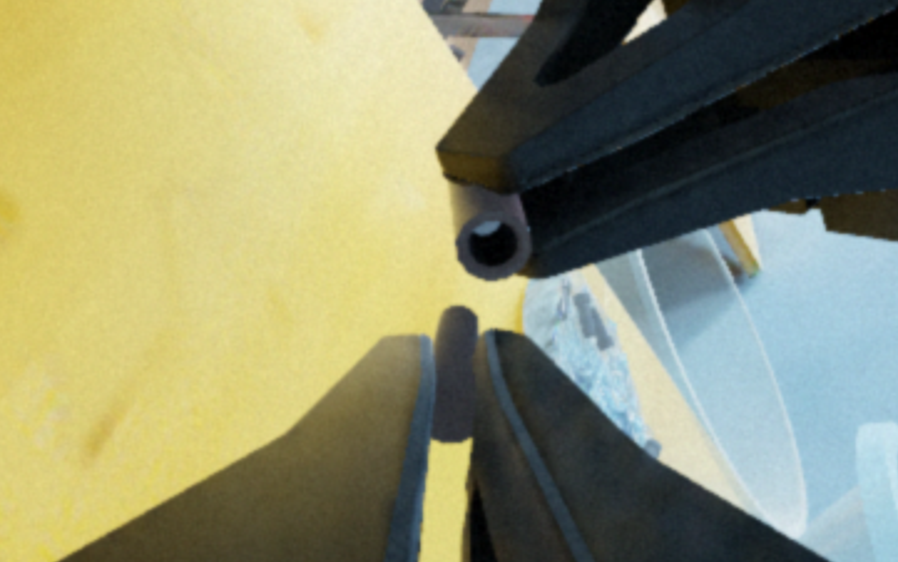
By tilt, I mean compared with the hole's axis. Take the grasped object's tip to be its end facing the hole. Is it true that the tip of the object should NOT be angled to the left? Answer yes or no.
no

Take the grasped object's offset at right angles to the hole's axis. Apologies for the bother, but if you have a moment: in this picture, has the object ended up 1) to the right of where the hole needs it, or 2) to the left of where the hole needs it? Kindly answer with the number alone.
2

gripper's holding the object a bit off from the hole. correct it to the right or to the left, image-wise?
to the right

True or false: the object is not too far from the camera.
False

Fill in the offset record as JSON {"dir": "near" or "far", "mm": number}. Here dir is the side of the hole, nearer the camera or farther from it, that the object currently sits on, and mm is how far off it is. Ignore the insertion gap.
{"dir": "far", "mm": 8.0}

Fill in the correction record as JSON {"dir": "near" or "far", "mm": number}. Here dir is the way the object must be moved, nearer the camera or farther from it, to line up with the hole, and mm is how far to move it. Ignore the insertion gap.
{"dir": "near", "mm": 8.0}

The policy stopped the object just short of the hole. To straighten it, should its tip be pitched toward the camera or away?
Its tip should be pitched away from the camera.

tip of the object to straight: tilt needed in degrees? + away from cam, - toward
+5°
